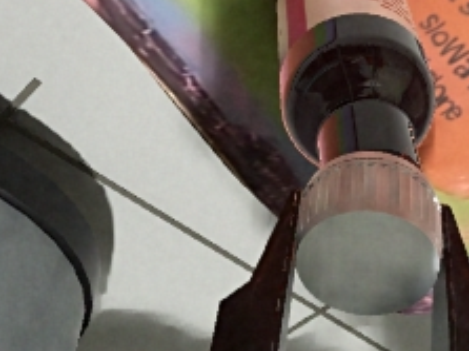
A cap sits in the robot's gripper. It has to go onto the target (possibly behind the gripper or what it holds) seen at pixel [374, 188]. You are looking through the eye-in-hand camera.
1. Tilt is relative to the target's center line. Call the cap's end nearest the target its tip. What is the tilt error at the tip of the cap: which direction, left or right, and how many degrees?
Right, 8°

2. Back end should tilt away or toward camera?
away

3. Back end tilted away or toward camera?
toward

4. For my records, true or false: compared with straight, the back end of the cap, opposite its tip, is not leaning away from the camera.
True

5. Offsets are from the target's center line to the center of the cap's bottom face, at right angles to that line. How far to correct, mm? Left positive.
-2 mm

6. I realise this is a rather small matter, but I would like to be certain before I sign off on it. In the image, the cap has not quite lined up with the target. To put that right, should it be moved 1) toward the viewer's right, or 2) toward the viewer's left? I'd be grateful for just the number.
1

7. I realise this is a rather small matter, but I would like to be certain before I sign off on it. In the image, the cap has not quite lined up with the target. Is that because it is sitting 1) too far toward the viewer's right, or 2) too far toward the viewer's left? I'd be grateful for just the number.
2
